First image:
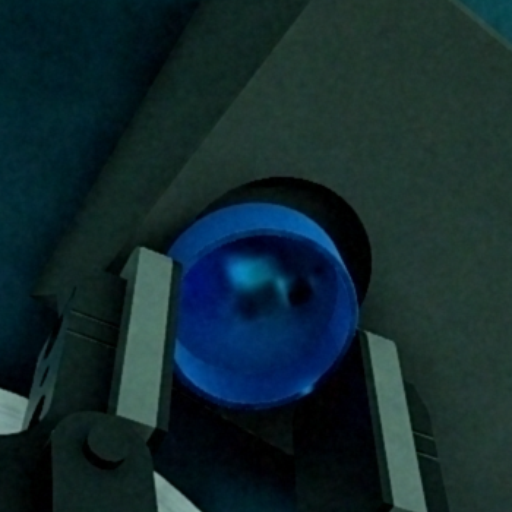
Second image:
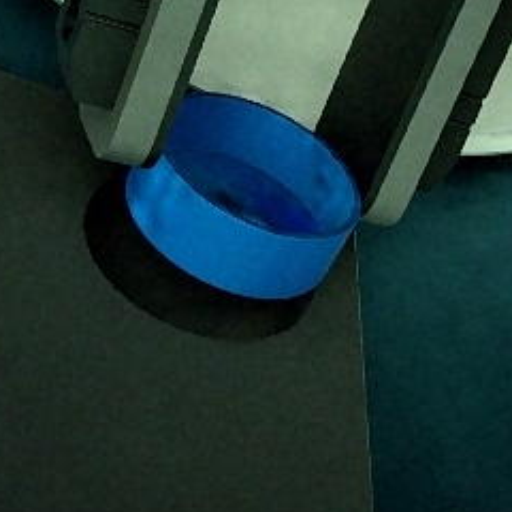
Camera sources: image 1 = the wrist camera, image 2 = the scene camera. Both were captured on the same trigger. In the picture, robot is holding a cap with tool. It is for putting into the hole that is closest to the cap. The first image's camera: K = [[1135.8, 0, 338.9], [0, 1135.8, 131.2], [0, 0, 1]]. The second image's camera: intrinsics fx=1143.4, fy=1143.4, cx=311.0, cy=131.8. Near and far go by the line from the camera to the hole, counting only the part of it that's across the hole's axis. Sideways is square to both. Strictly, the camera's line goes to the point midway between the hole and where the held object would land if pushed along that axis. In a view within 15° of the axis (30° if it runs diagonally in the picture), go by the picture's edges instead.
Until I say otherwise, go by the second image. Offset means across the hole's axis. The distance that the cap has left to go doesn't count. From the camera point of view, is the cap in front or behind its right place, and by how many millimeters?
Behind, 4.3 mm
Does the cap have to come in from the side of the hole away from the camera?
Yes
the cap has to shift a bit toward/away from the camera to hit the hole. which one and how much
toward, 4.3 mm
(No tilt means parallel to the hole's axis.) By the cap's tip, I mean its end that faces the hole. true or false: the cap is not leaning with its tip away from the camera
true
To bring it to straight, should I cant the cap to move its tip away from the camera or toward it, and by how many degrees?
Tip away from the camera, 3°
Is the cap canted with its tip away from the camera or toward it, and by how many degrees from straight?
Tip toward the camera, 3°
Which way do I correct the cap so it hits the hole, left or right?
left
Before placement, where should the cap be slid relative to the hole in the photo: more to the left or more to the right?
It should be slid more to the left.
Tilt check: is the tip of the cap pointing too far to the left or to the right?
left
